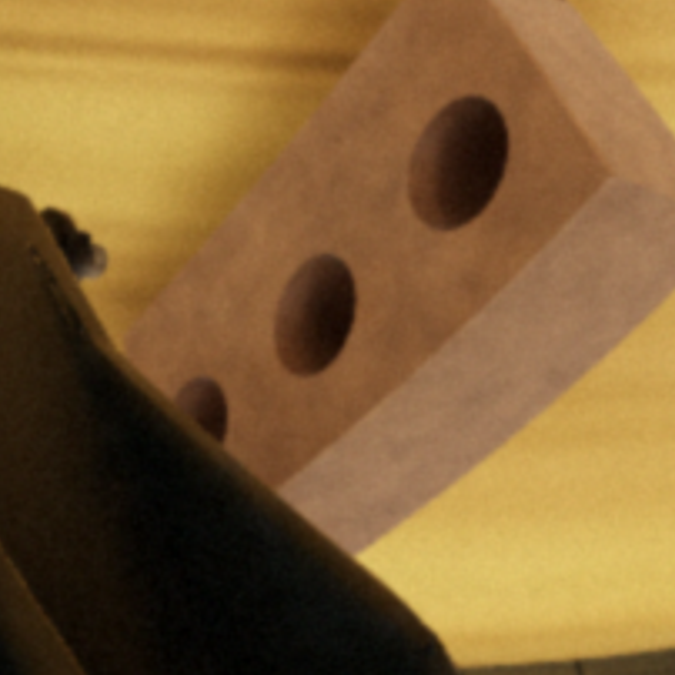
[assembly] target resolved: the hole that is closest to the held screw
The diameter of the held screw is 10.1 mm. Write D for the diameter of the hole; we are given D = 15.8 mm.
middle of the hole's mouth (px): [313, 314]
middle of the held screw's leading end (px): [99, 262]
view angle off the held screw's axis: 57 degrees
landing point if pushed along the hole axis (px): [287, 312]
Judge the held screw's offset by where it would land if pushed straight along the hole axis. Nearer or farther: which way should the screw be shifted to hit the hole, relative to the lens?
Nearer
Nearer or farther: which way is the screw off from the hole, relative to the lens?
Farther
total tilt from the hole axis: 9 degrees
